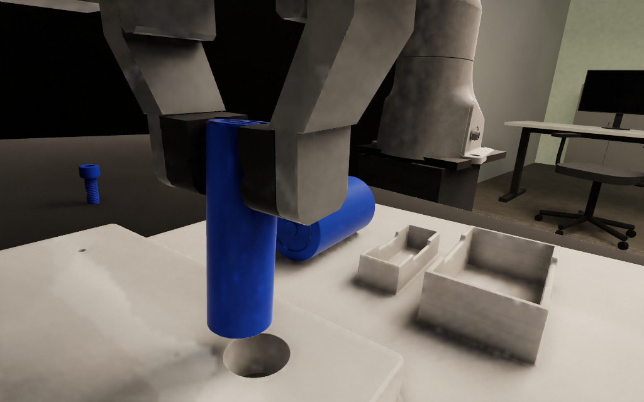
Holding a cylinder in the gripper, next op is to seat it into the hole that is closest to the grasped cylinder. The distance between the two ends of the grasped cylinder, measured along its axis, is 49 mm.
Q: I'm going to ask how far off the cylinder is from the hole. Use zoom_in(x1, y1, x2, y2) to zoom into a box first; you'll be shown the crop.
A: zoom_in(90, 90, 370, 370)
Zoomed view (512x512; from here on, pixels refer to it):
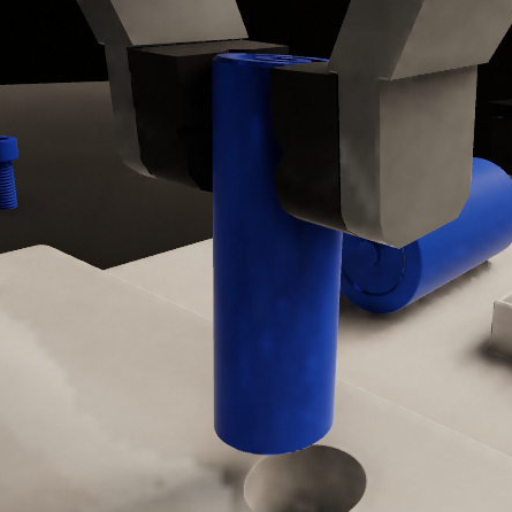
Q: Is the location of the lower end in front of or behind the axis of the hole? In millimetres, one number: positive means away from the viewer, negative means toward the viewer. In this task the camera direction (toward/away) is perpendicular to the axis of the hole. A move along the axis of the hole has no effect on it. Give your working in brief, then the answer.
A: Lower end at (274, 421), hole at (306, 481)
Gap along the axis ≈ 9.3 mm
Pushed straight in, it lands at (275, 478)
Its miss has a component of 5.8 px away from the viewer
Scale that way ≈ 4.74 px/mm
Offset = 5.8 / 4.74 = 1.2 mm
Answer: +1.2
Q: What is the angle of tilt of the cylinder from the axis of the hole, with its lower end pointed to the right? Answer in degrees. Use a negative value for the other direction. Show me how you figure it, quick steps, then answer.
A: Lower end at (274, 421)
30 mm back along its center line: (279, 213)
If it were straight, that would be at (273, 214)
The difference has a component of 5.8 px to the right
At about 8.12 px/mm, that's 5.8 / 8.12 = 0.7 mm
Its rear end leans asin(0.7 / 30) = 1° that way, so its lower end points to the left
Answer: -1
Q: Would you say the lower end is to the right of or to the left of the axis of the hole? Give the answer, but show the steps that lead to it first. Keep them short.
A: Lower end at (274, 421), hole at (306, 481)
Gap along the axis ≈ 9.3 mm
Pushed straight in, it lands at (275, 478)
Its miss has a component of 31.2 px to the left
Scale that way ≈ 7.22 px/mm
Offset = 31.2 / 7.22 = 4.3 mm
Answer: left
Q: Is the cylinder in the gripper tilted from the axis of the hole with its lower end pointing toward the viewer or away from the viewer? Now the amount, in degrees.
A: 1° toward
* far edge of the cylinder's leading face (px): (275, 390)
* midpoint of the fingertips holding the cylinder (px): (287, 205)
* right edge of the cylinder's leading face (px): (333, 419)
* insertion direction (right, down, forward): [-0.06, 0.96, 0.28]
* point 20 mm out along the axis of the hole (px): (307, 355)
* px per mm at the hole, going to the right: 7.2
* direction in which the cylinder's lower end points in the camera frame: [-0.08, 0.96, 0.26]
